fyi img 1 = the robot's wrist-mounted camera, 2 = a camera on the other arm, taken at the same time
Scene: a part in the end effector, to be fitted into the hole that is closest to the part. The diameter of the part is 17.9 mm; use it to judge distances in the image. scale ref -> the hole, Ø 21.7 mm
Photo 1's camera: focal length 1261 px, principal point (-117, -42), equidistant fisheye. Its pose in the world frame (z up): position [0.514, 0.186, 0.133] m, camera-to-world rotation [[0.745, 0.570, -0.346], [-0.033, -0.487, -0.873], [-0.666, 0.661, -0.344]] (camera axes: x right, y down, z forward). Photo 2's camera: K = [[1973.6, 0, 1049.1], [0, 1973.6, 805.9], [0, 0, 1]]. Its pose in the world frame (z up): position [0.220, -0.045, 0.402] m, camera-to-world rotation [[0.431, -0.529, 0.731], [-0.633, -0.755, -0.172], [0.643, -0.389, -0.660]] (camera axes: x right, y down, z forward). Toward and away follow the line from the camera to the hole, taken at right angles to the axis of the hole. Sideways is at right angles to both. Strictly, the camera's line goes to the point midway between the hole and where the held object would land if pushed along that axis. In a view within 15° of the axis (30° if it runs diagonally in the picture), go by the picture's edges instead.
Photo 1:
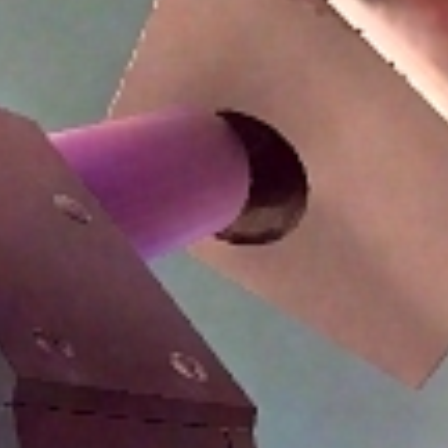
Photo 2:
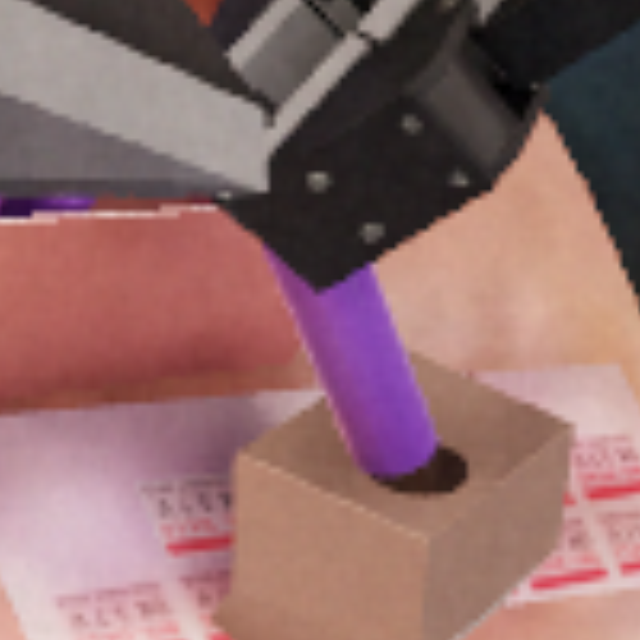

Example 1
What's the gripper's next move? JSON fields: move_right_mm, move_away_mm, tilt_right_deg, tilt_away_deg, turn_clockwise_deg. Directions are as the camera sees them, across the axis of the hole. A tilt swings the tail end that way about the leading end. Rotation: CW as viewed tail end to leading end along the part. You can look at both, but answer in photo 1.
{"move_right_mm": 5.3, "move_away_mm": 1.2, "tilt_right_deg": 16, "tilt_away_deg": 14, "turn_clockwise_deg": 0}
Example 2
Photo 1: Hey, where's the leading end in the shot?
(193, 170)
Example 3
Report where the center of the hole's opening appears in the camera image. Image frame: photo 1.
(234, 179)
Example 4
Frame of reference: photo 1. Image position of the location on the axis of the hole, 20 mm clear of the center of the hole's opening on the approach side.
(177, 258)
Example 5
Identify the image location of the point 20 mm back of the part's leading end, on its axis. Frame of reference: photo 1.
(116, 195)
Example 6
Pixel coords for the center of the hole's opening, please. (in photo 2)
(416, 466)
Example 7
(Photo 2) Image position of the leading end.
(396, 451)
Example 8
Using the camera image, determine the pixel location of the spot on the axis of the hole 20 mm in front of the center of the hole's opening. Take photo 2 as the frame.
(422, 386)
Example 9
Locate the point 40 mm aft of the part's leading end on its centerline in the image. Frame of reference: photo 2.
(332, 290)
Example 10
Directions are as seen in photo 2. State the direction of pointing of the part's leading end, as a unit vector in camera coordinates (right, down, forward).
[0.07, 0.65, 0.76]
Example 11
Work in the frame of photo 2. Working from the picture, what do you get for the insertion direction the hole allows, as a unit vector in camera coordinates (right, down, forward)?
[-0.27, 0.72, 0.64]
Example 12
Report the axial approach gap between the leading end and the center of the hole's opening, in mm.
5.4 mm
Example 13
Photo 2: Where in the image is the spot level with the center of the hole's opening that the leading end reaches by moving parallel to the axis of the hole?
(395, 472)
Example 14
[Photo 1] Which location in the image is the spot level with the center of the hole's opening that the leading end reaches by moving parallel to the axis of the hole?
(208, 151)
